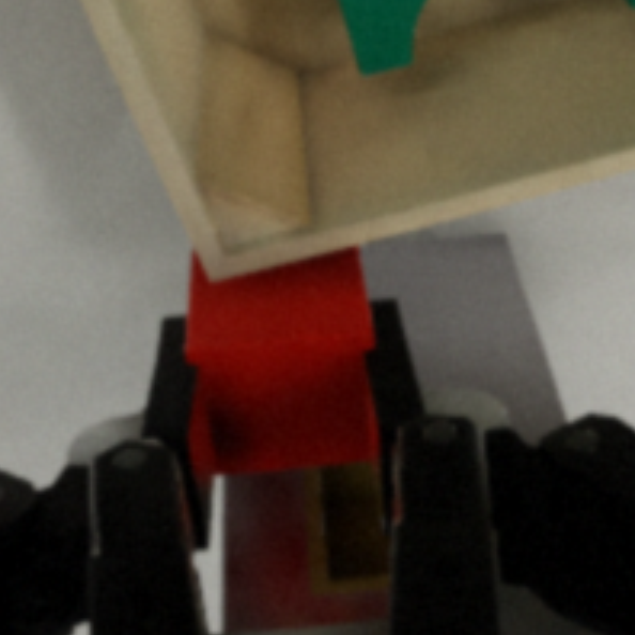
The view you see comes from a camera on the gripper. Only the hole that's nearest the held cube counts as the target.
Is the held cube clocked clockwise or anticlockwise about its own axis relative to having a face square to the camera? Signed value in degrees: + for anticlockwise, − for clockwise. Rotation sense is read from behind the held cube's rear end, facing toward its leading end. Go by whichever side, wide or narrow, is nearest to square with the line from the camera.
-1
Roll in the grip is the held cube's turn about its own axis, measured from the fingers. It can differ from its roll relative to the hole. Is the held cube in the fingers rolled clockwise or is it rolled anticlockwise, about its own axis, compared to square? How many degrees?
0°
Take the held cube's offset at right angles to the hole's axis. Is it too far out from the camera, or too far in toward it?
Too far out from the camera, 11.4 mm.
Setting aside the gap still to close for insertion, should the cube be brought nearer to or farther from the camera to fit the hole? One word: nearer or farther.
nearer
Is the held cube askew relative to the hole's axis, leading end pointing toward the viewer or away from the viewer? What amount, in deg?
5° toward
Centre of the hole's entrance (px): [403, 502]
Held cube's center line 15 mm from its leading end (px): [282, 348]
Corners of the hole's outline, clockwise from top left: [315, 445], [471, 430], [501, 562], [326, 580]
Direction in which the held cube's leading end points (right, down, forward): [0.05, 0.86, 0.51]
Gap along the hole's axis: 13.9 mm
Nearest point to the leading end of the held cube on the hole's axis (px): [403, 453]
